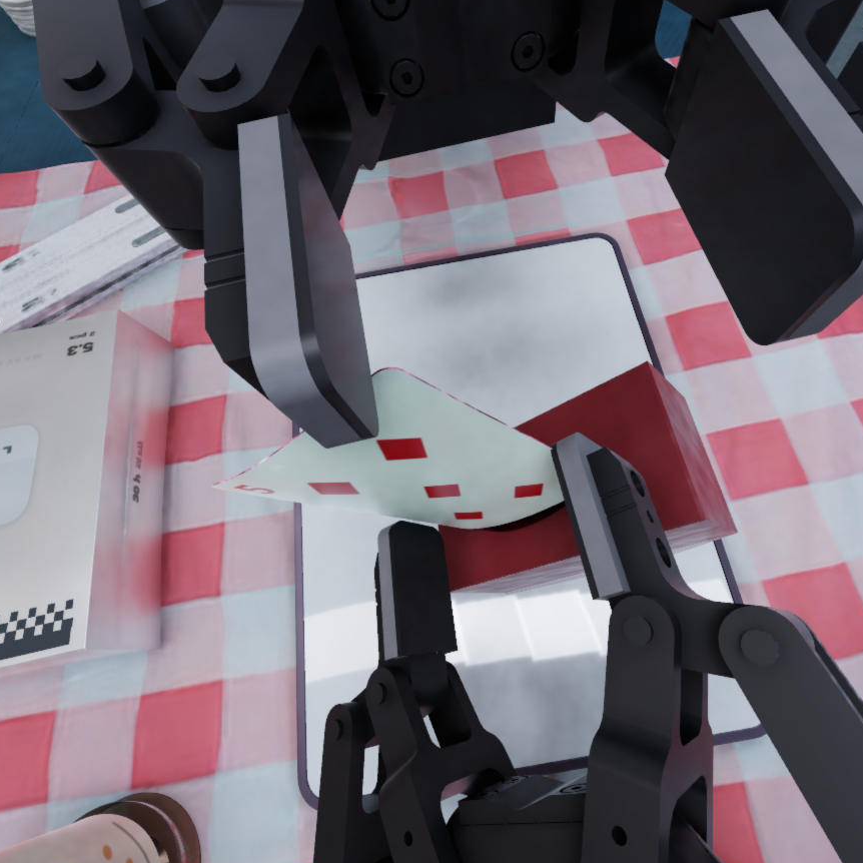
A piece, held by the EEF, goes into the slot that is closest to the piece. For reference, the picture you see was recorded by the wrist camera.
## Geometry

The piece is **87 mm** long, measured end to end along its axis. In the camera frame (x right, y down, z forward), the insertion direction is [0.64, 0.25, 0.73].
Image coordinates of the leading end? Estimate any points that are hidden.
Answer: (531, 509)
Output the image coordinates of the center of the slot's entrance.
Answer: (535, 509)
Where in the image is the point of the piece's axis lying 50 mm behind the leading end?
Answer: (424, 480)
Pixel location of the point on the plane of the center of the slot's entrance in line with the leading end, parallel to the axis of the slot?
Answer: (542, 512)
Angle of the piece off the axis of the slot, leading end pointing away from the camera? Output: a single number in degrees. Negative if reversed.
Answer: 3
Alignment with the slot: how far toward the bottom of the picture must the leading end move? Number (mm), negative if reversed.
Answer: -0.4
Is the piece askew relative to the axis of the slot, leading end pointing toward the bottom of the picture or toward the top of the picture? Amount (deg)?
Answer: down, 1°
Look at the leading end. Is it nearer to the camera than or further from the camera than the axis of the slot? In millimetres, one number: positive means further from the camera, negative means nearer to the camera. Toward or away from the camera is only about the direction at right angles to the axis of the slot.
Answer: -3.1
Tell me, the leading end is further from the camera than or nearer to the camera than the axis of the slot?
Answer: nearer
